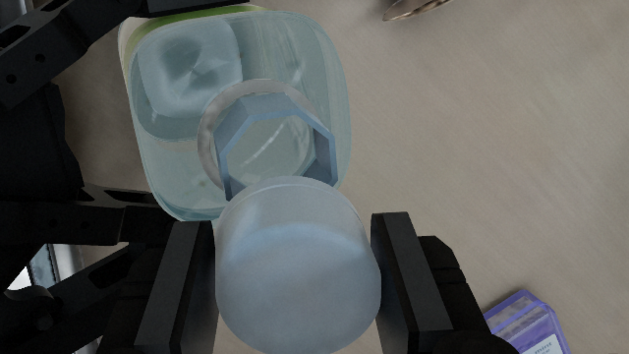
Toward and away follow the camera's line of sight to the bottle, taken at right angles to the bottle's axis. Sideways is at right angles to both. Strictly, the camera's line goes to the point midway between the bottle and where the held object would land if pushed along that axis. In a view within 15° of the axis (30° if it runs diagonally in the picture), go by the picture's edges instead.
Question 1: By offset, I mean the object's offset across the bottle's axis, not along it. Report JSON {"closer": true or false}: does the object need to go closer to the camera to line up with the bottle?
{"closer": true}

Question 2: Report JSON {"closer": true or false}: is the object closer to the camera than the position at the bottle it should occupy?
{"closer": false}

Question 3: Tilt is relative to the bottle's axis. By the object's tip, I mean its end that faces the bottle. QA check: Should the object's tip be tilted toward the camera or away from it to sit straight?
The tip should be tilted 2° away from the camera.

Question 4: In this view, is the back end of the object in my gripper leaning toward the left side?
Yes

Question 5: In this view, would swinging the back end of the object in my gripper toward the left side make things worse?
Yes

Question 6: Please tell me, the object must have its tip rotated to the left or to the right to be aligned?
To the left.
